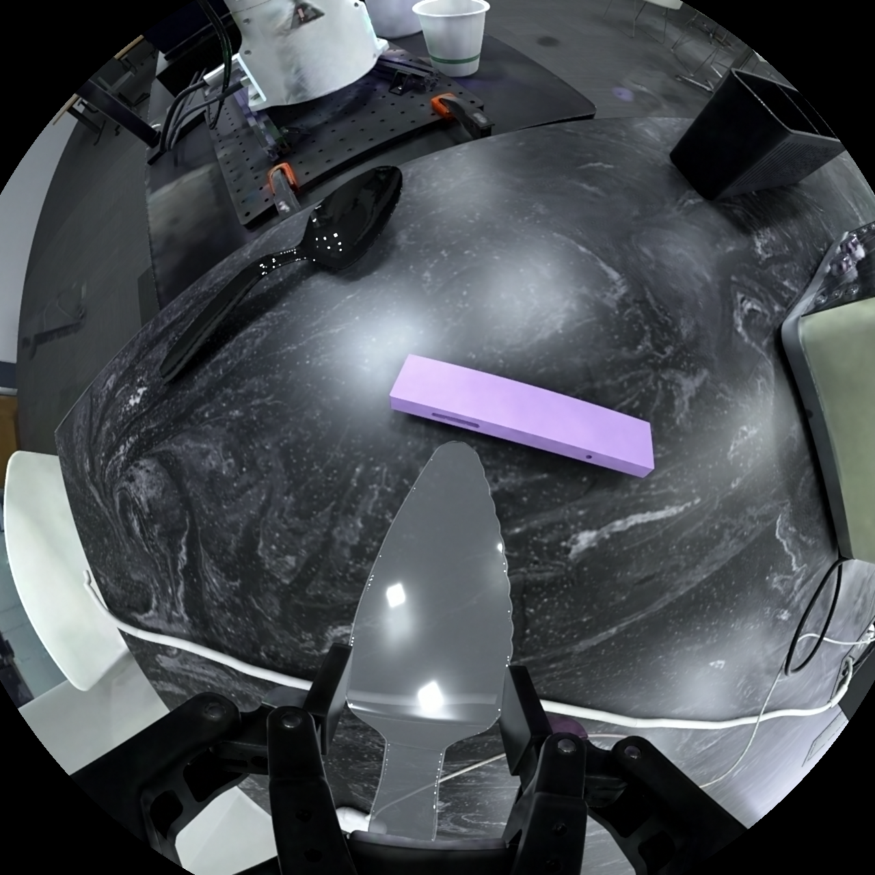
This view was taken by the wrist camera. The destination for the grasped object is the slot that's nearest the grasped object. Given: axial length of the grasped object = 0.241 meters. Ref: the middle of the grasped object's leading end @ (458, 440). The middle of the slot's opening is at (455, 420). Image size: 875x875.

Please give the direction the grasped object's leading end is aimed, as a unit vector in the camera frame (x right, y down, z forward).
[0.13, -0.83, 0.55]
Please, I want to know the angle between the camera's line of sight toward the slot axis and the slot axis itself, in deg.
54.2°
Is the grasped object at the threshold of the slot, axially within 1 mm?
no
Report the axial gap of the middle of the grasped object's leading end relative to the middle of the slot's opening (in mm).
9 mm
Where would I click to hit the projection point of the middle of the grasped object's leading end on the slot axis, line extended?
(450, 435)
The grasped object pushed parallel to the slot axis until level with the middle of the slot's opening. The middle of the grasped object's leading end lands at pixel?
(463, 425)
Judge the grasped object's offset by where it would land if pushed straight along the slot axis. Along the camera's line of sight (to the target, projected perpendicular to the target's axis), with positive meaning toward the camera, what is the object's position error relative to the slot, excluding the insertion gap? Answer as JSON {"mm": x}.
{"mm": -3}
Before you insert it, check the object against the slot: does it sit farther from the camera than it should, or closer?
Farther
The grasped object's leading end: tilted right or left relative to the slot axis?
left
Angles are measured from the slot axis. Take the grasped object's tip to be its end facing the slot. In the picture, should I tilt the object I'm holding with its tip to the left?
No
